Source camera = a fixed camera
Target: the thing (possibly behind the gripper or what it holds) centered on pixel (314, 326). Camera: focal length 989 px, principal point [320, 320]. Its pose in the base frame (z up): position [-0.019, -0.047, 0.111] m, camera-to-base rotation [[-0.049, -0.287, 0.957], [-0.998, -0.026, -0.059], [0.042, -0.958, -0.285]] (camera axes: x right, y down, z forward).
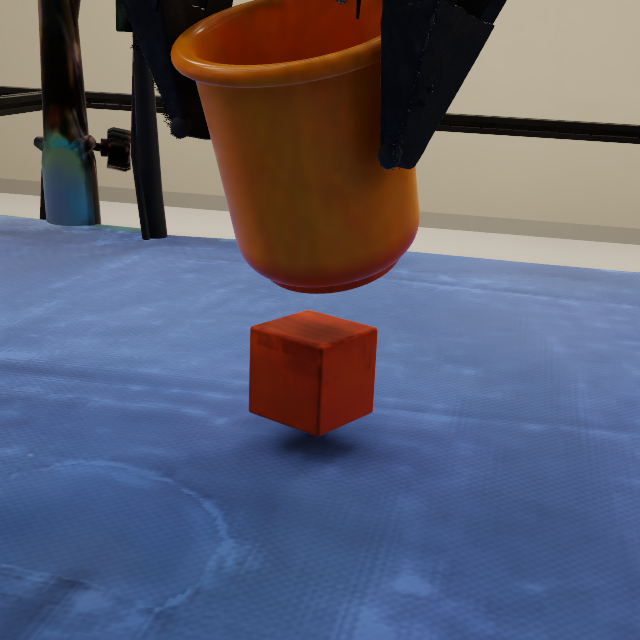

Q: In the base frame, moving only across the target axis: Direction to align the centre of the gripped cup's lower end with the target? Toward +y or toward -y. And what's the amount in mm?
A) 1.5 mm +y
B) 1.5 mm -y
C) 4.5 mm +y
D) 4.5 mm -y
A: C

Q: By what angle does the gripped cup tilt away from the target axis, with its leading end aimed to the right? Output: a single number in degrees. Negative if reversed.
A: 11

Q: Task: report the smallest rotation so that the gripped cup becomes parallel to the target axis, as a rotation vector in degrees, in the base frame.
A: [12, 16, 0]

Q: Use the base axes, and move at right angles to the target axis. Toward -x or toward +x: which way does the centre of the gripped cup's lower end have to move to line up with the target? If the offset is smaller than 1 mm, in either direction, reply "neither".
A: -x

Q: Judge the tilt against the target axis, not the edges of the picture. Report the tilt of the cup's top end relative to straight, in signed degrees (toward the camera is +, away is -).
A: +17°

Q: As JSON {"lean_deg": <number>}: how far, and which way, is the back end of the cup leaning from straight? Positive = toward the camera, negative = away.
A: {"lean_deg": 17}

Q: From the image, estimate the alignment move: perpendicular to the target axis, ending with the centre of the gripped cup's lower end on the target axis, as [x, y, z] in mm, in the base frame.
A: [-6.4, 4.5, 0.0]

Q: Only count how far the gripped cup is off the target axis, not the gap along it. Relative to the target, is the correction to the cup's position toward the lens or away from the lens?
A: Toward the lens

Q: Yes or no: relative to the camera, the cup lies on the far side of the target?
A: Yes

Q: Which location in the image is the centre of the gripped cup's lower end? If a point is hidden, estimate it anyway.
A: [332, 256]

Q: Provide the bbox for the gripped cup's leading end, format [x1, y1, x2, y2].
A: [263, 222, 402, 294]

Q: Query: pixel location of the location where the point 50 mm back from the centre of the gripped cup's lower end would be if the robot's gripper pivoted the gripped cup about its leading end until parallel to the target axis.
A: [341, 66]

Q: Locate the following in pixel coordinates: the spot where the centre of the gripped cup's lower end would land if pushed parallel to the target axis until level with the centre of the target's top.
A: [329, 320]
